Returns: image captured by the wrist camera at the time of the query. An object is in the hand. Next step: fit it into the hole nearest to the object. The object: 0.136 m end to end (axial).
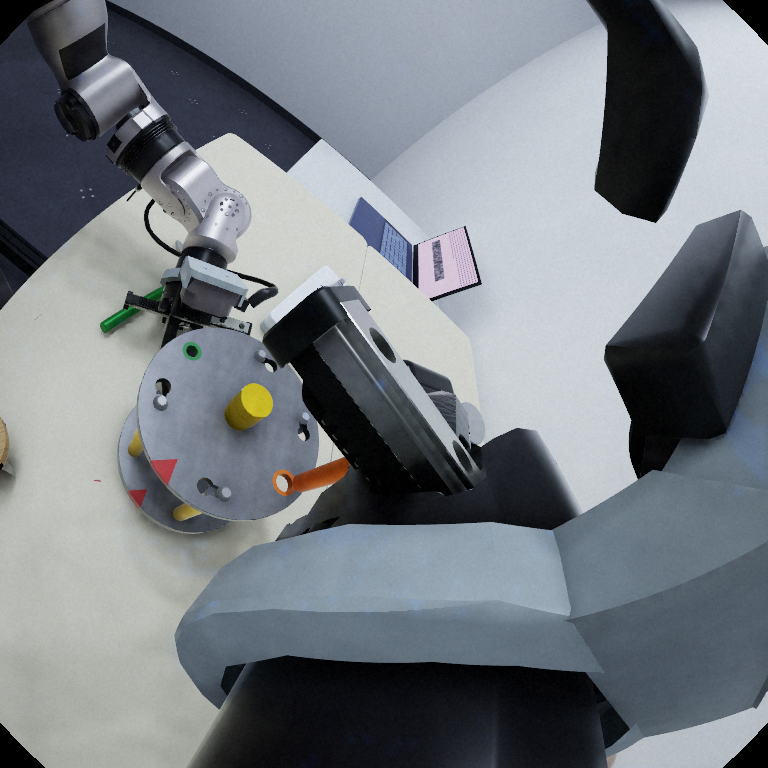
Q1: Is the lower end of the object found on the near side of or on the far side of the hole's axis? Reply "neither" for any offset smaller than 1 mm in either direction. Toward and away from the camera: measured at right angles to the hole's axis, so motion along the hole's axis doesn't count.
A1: far side
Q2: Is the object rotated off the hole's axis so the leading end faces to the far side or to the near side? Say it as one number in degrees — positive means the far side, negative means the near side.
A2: 8
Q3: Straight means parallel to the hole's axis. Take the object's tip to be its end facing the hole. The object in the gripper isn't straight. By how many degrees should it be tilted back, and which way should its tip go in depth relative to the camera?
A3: 8°, tip toward the camera
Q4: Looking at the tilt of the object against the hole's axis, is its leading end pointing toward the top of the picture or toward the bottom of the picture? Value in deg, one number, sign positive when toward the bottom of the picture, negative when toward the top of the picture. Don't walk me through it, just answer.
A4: -1
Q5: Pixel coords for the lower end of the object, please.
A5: (298, 483)
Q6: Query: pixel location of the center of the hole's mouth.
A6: (284, 482)
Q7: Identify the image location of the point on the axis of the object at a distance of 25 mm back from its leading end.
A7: (317, 477)
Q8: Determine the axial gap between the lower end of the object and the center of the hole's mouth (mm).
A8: 11.2
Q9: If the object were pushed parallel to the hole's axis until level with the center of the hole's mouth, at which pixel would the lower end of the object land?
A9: (289, 487)
